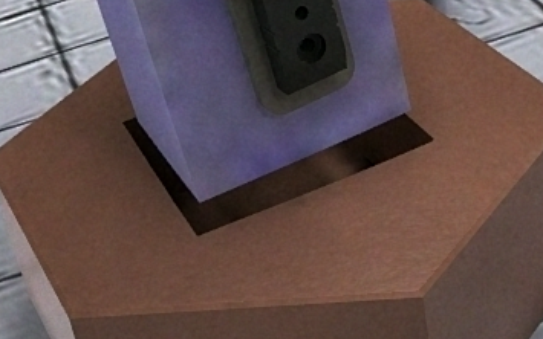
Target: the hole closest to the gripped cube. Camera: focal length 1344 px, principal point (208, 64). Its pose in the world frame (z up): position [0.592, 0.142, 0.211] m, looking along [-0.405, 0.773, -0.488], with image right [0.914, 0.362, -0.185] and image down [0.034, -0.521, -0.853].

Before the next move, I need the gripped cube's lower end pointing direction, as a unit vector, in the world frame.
[0.11, -0.04, -0.99]
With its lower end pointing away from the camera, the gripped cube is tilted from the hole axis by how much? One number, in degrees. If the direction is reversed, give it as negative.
-5
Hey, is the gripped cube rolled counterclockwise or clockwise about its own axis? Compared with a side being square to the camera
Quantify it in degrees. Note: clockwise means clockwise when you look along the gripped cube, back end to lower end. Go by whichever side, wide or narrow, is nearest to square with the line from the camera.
16° counterclockwise
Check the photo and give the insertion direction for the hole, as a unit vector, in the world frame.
[0.00, 0.00, -1.00]
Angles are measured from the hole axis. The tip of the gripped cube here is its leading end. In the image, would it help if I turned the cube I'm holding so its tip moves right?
No
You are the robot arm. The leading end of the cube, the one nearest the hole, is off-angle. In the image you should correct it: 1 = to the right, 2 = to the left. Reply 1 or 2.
2
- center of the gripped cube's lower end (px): (264, 116)
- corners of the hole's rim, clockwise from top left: (115, 124), (324, 44), (437, 140), (199, 237)
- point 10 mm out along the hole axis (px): (260, 95)
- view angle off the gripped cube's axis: 63°
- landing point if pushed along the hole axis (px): (267, 131)
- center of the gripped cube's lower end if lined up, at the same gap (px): (264, 117)
